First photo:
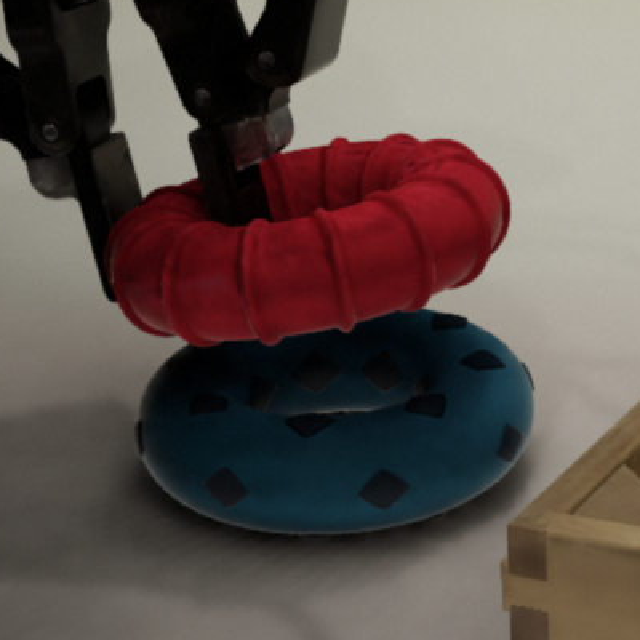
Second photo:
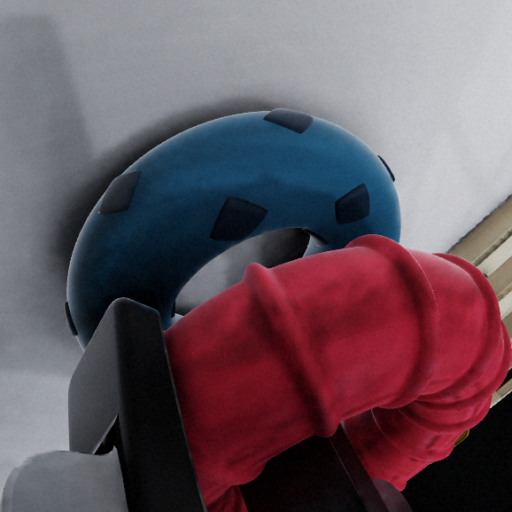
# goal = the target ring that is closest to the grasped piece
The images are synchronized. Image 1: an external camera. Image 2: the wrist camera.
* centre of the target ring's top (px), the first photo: (332, 357)
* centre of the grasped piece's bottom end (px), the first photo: (318, 293)
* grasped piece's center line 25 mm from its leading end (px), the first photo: (298, 193)
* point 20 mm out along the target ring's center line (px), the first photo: (327, 280)
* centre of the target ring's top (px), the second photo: (270, 321)
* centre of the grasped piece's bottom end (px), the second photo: (290, 385)
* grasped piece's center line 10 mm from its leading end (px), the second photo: (307, 419)
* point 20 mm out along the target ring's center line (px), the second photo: (306, 384)
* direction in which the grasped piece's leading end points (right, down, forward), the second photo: [-0.35, -0.65, 0.67]
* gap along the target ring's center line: 17.9 mm
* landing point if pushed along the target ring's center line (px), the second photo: (259, 328)
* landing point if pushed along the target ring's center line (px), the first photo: (323, 362)

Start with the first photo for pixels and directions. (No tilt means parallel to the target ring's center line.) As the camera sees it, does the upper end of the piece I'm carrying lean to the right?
No

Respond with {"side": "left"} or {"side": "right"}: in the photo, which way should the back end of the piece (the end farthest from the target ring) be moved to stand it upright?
{"side": "right"}

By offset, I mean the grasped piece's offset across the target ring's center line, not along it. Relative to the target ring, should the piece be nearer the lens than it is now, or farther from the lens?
Farther

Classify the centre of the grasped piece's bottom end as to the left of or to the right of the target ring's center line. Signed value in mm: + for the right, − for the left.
-2.3

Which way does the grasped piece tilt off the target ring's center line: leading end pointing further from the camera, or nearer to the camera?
nearer

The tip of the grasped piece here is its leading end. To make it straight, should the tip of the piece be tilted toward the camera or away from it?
The tip should be tilted 5° away from the camera.

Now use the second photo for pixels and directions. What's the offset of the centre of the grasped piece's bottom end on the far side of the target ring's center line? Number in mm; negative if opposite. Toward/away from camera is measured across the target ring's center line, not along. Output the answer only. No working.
0.5
